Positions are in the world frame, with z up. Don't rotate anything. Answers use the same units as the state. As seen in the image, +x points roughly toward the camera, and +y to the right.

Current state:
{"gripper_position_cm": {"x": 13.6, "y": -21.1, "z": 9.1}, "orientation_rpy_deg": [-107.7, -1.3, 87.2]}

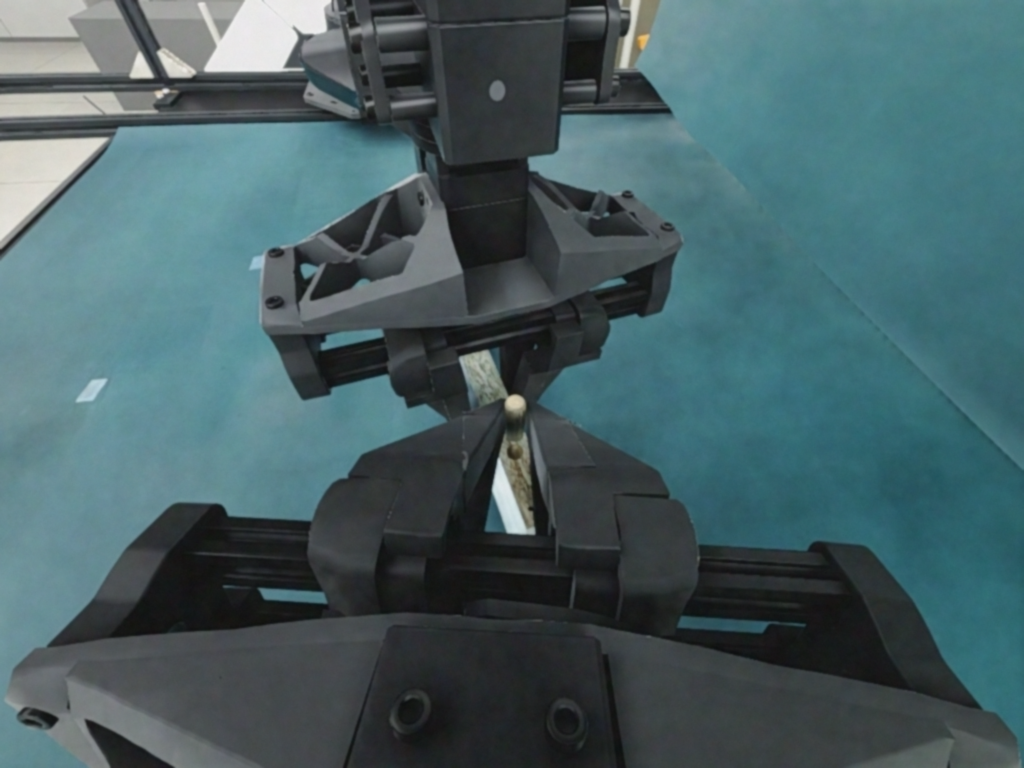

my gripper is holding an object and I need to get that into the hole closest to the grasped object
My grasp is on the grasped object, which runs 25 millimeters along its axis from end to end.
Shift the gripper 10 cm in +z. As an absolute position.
{"x": 13.6, "y": -21.1, "z": 19.1}
